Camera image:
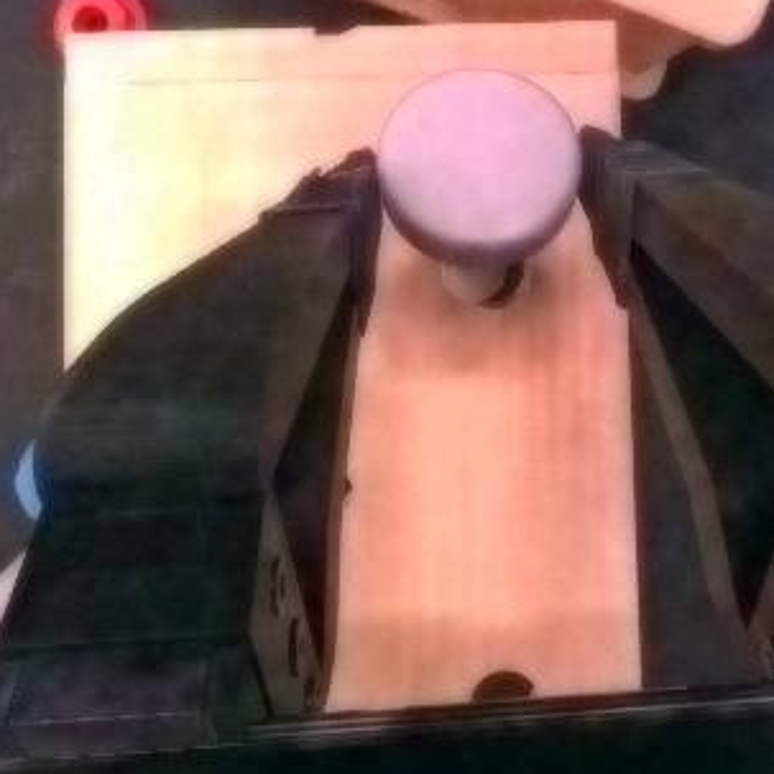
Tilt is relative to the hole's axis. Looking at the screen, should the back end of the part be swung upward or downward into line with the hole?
downward
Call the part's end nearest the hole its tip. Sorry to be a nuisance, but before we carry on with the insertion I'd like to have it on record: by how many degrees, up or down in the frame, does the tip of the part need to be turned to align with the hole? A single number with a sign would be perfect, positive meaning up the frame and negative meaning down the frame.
+26°
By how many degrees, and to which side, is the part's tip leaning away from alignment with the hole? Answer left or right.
2 degrees, right
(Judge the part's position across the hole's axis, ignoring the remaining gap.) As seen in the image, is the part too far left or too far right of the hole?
Too far left
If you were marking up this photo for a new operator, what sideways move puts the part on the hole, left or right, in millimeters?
Right, 5.0 mm
